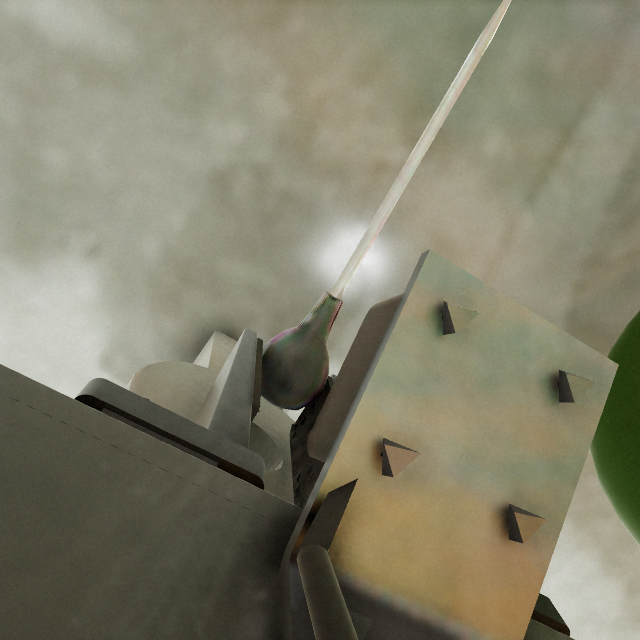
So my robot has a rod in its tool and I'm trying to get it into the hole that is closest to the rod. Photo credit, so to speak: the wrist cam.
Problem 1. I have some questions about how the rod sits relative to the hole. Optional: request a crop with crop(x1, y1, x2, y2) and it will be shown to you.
crop(120, 220, 510, 610)
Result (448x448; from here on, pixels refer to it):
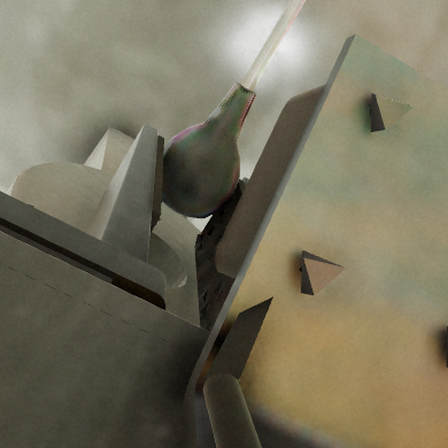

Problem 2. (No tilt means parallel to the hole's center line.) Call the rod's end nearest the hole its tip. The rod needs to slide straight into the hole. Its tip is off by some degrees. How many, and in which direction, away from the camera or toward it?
2 degrees, toward the camera.

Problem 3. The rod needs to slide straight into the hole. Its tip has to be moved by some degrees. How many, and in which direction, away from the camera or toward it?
2 degrees, away from the camera.

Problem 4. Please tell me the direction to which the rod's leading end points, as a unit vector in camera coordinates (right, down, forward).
[-0.50, 0.85, 0.15]

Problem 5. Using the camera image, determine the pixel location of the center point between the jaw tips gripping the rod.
(179, 192)

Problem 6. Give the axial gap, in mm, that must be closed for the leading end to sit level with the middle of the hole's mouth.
13.5 mm

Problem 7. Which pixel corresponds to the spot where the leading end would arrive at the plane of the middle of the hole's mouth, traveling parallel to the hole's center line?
(146, 248)

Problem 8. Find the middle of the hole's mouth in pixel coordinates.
(146, 252)

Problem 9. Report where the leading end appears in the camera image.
(176, 208)

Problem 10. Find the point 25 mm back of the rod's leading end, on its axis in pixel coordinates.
(225, 124)

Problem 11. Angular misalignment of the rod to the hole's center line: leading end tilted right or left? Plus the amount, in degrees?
6° right

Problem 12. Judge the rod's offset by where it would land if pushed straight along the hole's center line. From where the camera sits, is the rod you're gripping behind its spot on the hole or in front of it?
Behind

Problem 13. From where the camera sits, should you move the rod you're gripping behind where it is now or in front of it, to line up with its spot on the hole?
In front

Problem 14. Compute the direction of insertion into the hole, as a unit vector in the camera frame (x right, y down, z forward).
[-0.58, 0.79, 0.19]

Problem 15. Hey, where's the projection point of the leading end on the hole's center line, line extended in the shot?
(176, 211)
